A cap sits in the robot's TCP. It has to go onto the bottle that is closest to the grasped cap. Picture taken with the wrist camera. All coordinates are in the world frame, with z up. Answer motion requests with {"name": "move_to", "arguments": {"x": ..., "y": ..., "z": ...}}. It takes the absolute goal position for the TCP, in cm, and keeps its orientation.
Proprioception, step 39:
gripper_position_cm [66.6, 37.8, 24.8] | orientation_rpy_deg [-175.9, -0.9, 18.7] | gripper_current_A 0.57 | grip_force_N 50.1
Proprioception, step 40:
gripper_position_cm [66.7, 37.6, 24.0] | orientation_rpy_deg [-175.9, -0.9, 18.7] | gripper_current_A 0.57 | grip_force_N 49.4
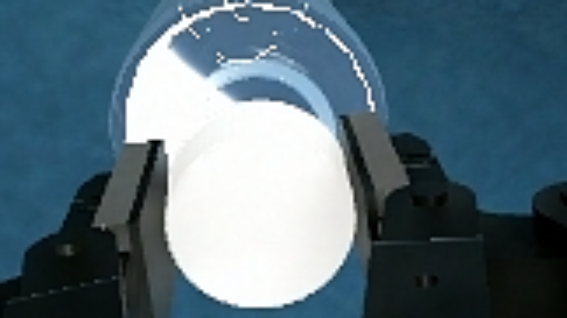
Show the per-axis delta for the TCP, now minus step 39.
[0.1, -0.2, -0.8]
